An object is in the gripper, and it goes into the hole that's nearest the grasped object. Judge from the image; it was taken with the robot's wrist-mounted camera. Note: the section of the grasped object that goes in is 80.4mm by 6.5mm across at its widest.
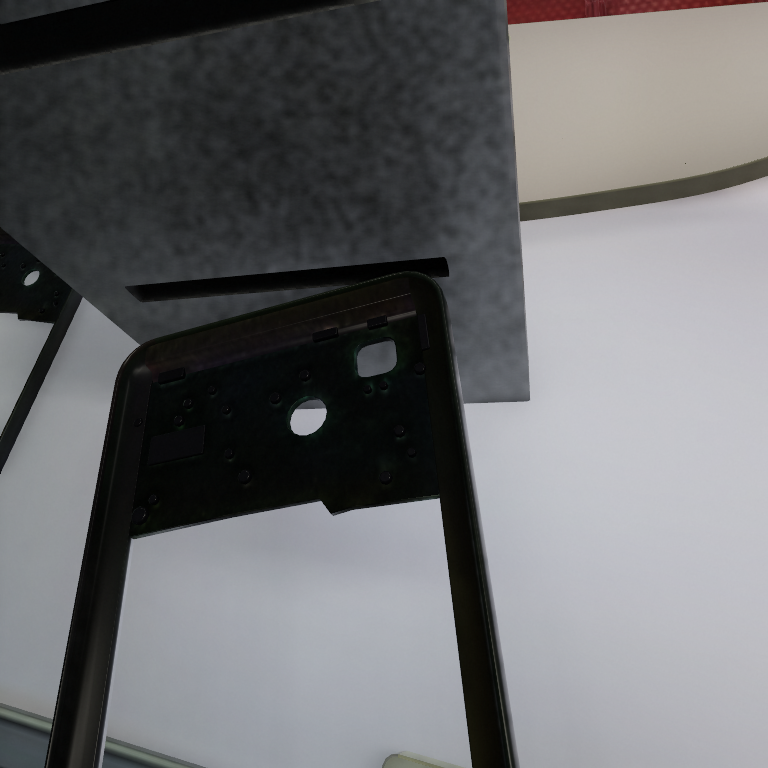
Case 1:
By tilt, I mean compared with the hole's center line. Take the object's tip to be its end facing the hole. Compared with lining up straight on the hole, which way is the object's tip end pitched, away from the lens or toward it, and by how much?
Away from the lens, 7.4°
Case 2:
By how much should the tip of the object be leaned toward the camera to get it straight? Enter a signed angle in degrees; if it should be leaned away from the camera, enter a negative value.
7.4°
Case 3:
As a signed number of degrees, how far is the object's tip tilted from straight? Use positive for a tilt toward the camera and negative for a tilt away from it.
-7.4°
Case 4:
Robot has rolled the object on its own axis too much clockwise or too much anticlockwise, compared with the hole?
anticlockwise
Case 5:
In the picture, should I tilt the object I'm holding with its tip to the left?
No
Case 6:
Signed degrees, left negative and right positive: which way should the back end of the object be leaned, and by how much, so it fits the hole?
-6.2°
